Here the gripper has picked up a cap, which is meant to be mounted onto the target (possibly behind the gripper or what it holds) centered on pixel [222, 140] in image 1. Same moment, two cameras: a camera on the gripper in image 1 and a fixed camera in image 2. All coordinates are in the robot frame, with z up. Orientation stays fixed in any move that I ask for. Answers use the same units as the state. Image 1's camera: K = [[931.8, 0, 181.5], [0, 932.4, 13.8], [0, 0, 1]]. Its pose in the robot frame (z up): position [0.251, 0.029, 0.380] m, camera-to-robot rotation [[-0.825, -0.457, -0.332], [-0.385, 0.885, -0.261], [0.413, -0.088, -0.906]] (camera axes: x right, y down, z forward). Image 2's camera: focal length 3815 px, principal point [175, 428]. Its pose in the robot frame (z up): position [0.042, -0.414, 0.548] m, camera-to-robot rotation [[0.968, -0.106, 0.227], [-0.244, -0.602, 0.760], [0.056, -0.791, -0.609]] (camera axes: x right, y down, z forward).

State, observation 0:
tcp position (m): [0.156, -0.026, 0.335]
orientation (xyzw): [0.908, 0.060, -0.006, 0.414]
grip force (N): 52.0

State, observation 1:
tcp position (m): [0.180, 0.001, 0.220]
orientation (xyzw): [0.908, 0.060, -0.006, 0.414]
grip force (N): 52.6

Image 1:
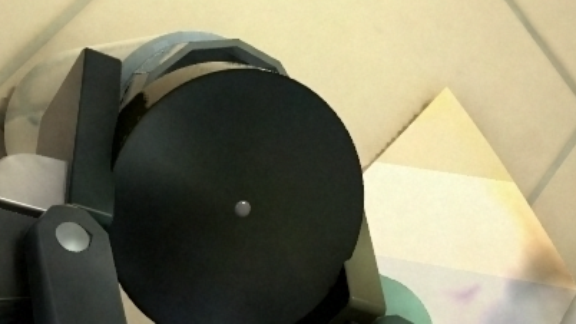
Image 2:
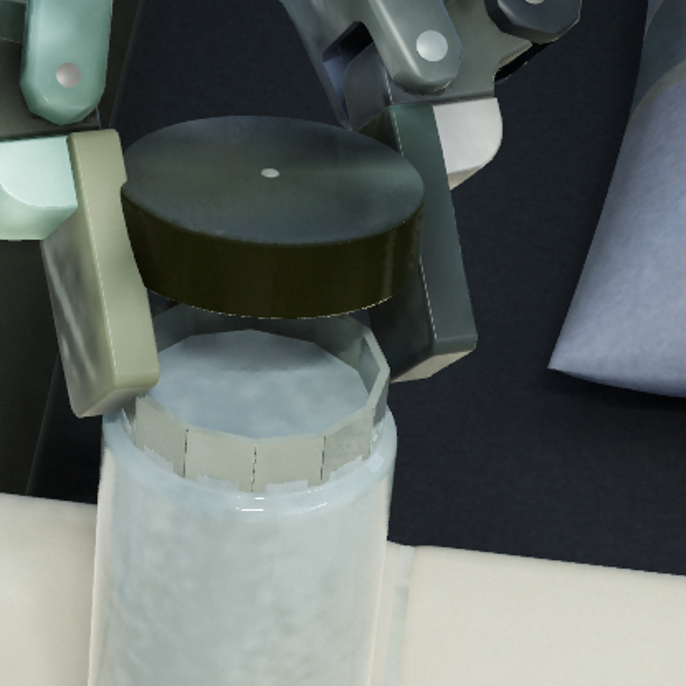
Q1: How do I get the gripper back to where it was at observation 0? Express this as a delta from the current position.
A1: [-0.024, -0.027, 0.115]
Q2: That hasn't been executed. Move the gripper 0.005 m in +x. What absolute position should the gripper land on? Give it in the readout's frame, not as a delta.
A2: [0.185, 0.001, 0.220]
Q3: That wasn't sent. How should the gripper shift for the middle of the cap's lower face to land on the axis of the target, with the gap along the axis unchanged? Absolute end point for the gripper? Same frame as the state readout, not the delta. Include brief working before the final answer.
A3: Now at [0.180, 0.001, 0.220]
Move by [-0.003, -0.010, 0.000]
x: 0.180 - 0.003 = 0.177
y: 0.001 - 0.010 = -0.009
z: 0.220 + 0.000 = 0.220
Answer: [0.177, -0.009, 0.220]
